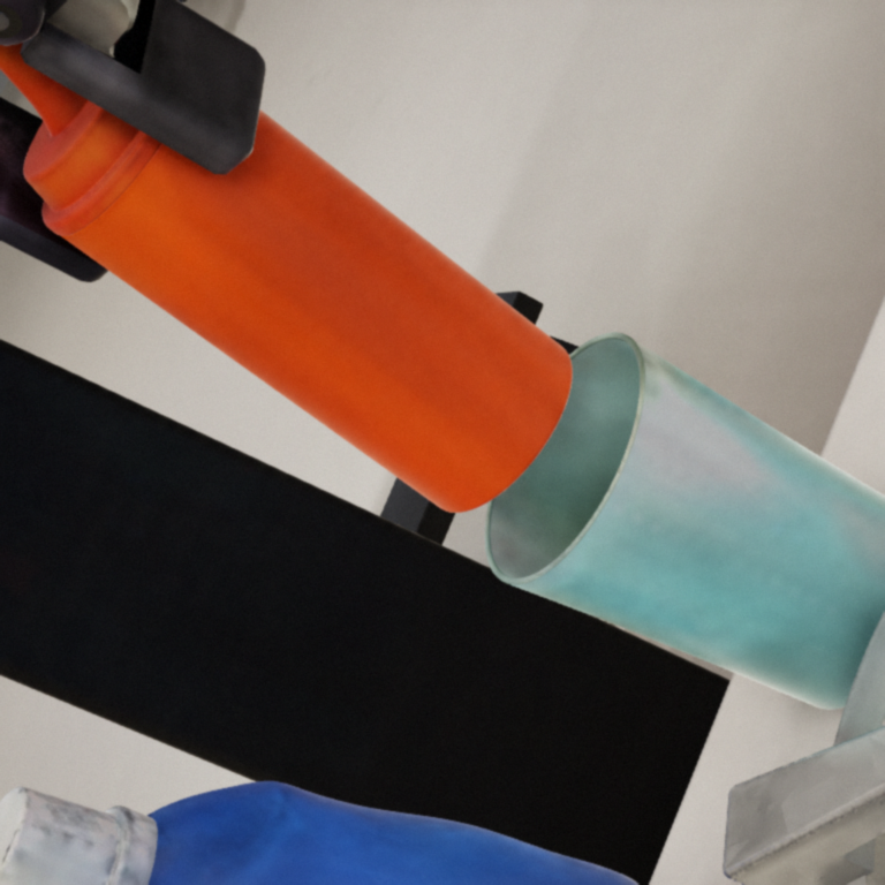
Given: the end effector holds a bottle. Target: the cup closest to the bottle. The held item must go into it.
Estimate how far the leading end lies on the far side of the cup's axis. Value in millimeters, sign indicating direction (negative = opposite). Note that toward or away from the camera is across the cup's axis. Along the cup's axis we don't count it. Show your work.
Leading end at (504, 429), cup at (561, 456)
Gap along the axis ≈ 11.8 mm
Pushed straight in, it lands at (561, 458)
Its miss has a component of 1.3 px towards the camera
Scale that way ≈ 2.41 px/mm
Offset = 1.3 / 2.41 = 0.5 mm
Answer: -0.5
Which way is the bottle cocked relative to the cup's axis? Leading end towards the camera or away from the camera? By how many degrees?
away, 3°
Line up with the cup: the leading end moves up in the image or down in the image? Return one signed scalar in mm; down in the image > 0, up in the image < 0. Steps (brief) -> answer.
Leading end at (504, 429), cup at (561, 456)
Gap along the axis ≈ 11.8 mm
Pushed straight in, it lands at (561, 458)
Its miss has a component of 1.6 px down in the image
Scale that way ≈ 5.88 px/mm
Offset = 1.6 / 5.88 = 0.3 mm
Answer: -0.3
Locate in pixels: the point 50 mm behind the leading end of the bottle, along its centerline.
(278, 260)
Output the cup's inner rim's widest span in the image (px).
260 px
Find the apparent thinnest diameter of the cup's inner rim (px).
106 px
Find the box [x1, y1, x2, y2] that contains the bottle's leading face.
[435, 345, 575, 515]
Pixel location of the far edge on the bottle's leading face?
(467, 410)
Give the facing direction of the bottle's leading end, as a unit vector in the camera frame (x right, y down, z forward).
[0.73, 0.54, 0.41]
